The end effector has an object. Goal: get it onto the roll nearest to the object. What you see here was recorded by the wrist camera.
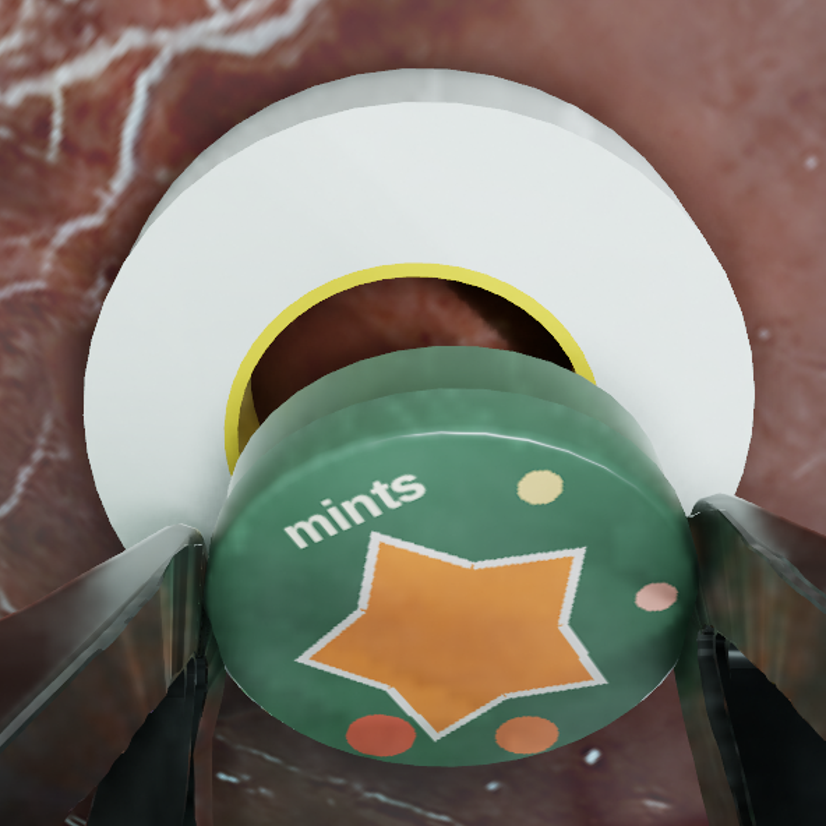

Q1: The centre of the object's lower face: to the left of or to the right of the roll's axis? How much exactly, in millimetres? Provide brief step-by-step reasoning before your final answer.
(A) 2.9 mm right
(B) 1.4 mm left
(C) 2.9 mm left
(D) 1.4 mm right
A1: Leading end at (441,521), roll at (410,443)
Gap along the axis ≈ 6.9 mm
Pushed straight on, it lands at (439,488)
Its miss has a component of 26.2 px to the right
Scale that way ≈ 9.14 px/mm
Offset = 26.2 / 9.14 = 2.9 mm
Answer: A

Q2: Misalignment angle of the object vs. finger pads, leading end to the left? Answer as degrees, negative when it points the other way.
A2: 0

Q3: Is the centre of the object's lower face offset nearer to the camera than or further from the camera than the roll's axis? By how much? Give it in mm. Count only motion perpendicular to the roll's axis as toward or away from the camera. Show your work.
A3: Leading end at (441,521), roll at (410,443)
Gap along the axis ≈ 6.9 mm
Pushed straight on, it lands at (439,488)
Its miss has a component of 46.1 px further from the camera
Scale that way ≈ 7.93 px/mm
Offset = 46.1 / 7.93 = 5.8 mm
Answer: 5.8 mm further

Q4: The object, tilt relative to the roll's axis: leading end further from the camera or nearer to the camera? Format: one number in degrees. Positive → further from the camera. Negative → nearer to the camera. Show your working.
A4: If it were straight, the object would be seen about 32° from end-on
It's seen about 43° from end-on
Its back end leans 43 - 32 = 11° further from the camera, so its leading end points nearer to the camera
Answer: -11
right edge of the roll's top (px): (754,422)
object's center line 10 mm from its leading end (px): (445,588)
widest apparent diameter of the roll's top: 672 px
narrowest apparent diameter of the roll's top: 595 px
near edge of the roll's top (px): (390,101)
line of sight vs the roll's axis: 28 deg
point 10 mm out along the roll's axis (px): (412,490)
